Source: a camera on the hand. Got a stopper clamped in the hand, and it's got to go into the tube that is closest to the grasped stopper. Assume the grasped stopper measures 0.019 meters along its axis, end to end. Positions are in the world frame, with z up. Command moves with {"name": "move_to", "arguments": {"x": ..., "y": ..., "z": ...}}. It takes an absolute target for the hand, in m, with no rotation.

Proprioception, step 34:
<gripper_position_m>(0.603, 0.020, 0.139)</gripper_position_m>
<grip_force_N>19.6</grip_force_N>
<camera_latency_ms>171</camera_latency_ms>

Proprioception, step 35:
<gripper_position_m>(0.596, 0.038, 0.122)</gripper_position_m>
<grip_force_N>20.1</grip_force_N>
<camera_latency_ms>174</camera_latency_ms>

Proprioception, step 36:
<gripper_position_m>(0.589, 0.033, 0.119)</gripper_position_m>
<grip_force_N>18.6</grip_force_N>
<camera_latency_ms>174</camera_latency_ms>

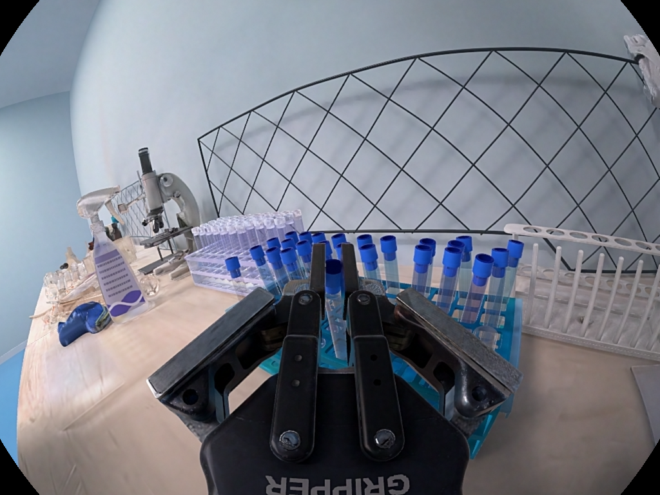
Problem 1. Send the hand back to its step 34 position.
{"name": "move_to", "arguments": {"x": 0.603, "y": 0.020, "z": 0.139}}

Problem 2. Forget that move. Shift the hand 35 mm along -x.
{"name": "move_to", "arguments": {"x": 0.554, "y": 0.033, "z": 0.119}}
